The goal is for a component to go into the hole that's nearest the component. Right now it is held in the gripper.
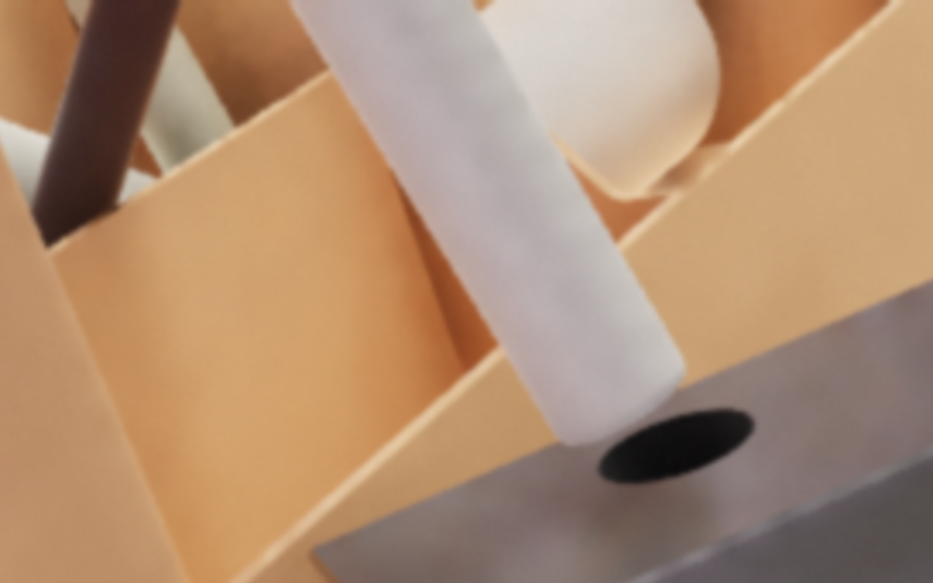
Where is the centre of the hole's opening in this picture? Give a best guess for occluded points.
[675, 445]
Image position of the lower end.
[629, 413]
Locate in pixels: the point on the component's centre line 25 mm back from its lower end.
[430, 84]
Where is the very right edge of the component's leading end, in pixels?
[693, 375]
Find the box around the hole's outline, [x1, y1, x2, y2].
[597, 409, 755, 483]
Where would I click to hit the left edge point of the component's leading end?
[565, 451]
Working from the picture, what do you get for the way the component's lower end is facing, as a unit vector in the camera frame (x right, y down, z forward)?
[0.51, 0.82, 0.27]
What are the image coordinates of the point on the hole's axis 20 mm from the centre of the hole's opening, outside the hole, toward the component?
[587, 171]
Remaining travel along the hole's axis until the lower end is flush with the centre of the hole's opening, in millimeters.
4.2 mm
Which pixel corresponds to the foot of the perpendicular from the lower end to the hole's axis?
[658, 390]
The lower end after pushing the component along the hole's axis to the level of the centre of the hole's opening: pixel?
[647, 468]
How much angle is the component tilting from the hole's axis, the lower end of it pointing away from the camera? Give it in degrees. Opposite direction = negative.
-9
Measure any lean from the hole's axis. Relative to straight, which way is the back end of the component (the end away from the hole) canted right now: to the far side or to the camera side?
Far side
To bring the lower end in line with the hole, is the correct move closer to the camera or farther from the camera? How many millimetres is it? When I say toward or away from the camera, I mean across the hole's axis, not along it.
Farther, 2.5 mm
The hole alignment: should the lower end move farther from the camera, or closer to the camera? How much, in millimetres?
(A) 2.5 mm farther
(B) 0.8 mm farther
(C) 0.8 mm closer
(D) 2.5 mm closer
A
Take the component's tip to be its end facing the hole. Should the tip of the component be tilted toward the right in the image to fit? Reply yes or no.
no
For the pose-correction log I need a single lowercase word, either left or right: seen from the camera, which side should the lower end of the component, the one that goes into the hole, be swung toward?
left
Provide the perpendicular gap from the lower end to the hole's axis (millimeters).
3.4 mm
